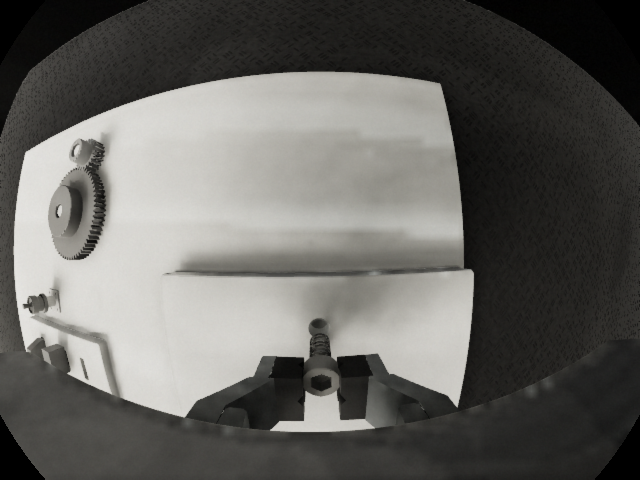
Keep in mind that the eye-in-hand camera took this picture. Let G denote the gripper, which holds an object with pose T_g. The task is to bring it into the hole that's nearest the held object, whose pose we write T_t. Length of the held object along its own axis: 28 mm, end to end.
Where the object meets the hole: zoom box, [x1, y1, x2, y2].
[270, 320, 370, 420]
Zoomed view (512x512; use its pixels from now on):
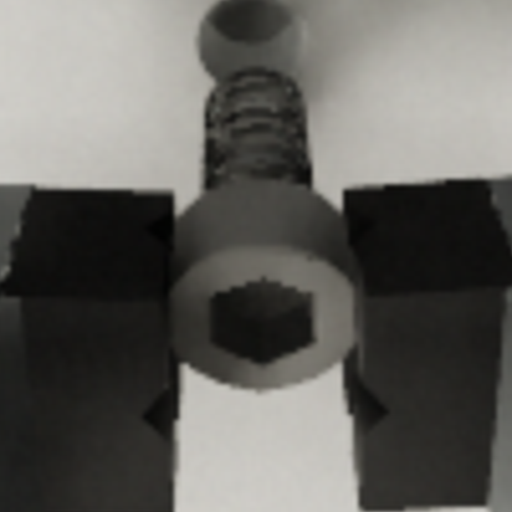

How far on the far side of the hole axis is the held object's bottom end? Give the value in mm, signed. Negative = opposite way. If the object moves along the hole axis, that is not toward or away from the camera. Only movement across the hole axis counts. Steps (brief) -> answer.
Leading end at [254, 107], hole at [252, 42]
Gap along the axis ≈ 2.2 mm
Pushed straight in, it lands at [254, 98]
Its miss has a component of 56.2 px farther from the camera
Scale that way ≈ 11.03 px/mm
Offset = 56.2 / 11.03 = 5.1 mm
So: 5.1

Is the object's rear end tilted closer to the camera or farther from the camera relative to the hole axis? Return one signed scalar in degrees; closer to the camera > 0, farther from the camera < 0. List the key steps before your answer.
Leading end at [254, 107]
20 mm back along its center line: [259, 249]
If it were straight, that would be at [258, 207]
The difference has a component of 43.1 px farther from the camera
At about 12.62 px/mm, that's 43.1 / 12.62 = 3.4 mm
Its rear end leans asin(3.4 / 20) = 10° that way, so its leading end points closer to the camera
So: -10
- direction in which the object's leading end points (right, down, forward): [-0.02, -0.13, 0.99]
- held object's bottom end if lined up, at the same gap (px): [252, 50]
